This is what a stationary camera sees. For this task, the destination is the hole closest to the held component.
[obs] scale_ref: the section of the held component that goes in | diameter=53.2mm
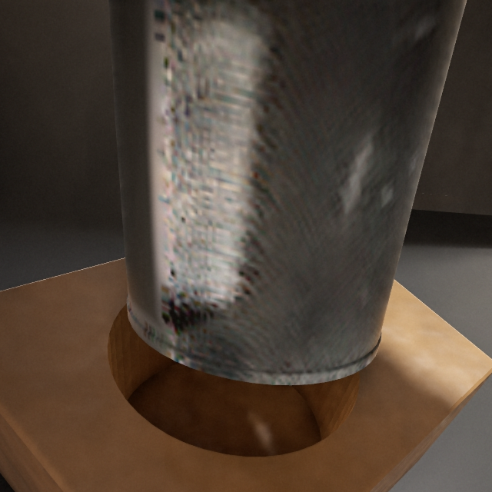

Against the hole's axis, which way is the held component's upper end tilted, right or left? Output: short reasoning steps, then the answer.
Lower end at (261, 319)
50 mm back along its center line: (295, 39)
If it were straight, that would be at (324, 62)
The difference has a component of 35.4 px left
At about 6.95 px/mm, that's 35.4 / 6.95 = 5.1 mm
Its upper end leans asin(5.1 / 50) = 6° that way, so its lower end points right
Answer: left

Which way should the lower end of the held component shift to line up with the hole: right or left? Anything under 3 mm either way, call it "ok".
ok

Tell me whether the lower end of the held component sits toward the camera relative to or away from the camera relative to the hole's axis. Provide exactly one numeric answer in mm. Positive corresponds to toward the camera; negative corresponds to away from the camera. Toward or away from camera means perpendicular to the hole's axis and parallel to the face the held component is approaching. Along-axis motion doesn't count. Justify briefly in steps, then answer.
Lower end at (261, 319), hole at (244, 351)
Gap along the axis ≈ 7.6 mm
Pushed straight in, it lands at (255, 343)
Its miss has a component of 10.5 px away from the camera
Scale that way ≈ 3.14 px/mm
Offset = 10.5 / 3.14 = 3.3 mm
Answer: -3.3

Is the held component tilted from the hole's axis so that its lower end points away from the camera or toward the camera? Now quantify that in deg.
16° toward

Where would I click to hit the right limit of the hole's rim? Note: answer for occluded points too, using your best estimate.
(360, 379)

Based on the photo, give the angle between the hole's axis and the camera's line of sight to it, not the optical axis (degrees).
44
